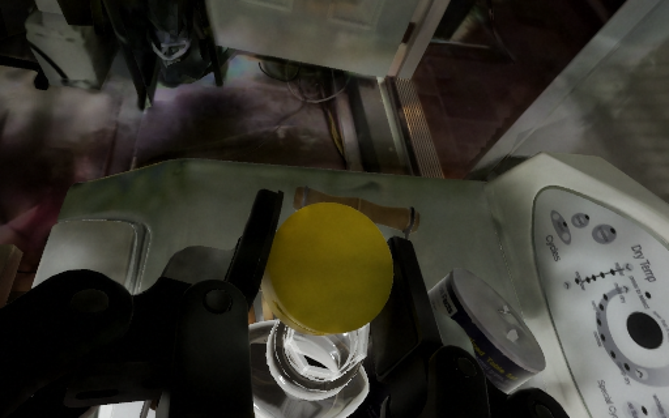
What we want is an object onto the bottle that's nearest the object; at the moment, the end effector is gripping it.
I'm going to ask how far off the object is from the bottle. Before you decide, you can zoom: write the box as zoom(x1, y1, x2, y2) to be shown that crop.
zoom(170, 158, 430, 418)
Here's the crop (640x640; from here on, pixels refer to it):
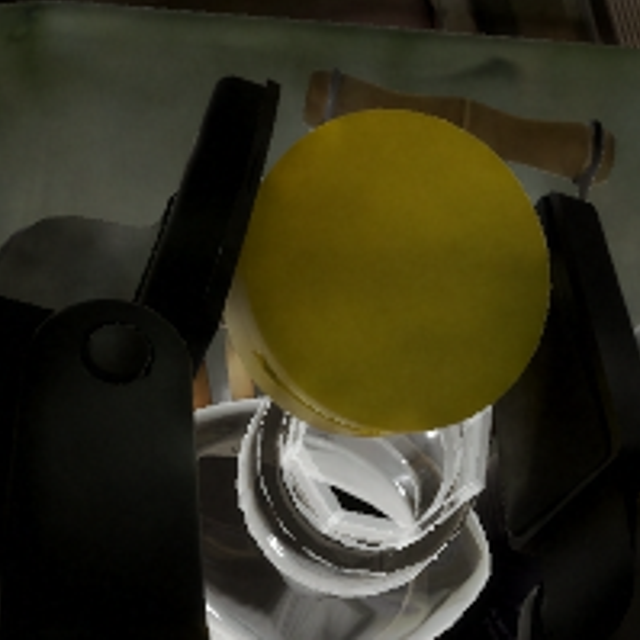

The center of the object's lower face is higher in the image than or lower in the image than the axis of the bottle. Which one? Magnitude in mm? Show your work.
Leading end at [364, 285], bottle at [395, 424]
Gap along the axis ≈ 24.5 mm
Pushed straight on, it lands at [331, 346]
Its miss has a component of 73.7 px toward the top of the picture
Scale that way ≈ 7.15 px/mm
Offset = 73.7 / 7.15 = 10.3 mm
=> 10.3 mm higher

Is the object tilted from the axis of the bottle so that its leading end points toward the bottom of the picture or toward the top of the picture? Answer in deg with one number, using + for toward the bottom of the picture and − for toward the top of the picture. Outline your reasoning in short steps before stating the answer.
Leading end at [364, 285]
10 mm back along its center line: [390, 270]
If it were straight, that would be at [382, 253]
The difference has a component of 15.6 px toward the bottom of the picture
At about 8.46 px/mm, that's 15.6 / 8.46 = 1.8 mm
Its tail end leans asin(1.8 / 10) = 10° that way, so its leading end points toward the top of the picture
=> -10

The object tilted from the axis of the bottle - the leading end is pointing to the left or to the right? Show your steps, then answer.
Leading end at [364, 285]
10 mm back along its center line: [390, 270]
If it were straight, that would be at [382, 253]
The difference has a component of 9.3 px to the right
At about 8.88 px/mm, that's 9.3 / 8.88 = 1.0 mm
Its tail end leans asin(1.0 / 10) = 6° that way, so its leading end points to the left
=> Left

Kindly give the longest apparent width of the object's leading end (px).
291

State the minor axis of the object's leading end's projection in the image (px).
271

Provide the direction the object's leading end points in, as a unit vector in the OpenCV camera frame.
[-0.33, 0.32, 0.89]

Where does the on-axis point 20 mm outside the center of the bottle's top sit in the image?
[432, 386]

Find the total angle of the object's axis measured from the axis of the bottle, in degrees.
12
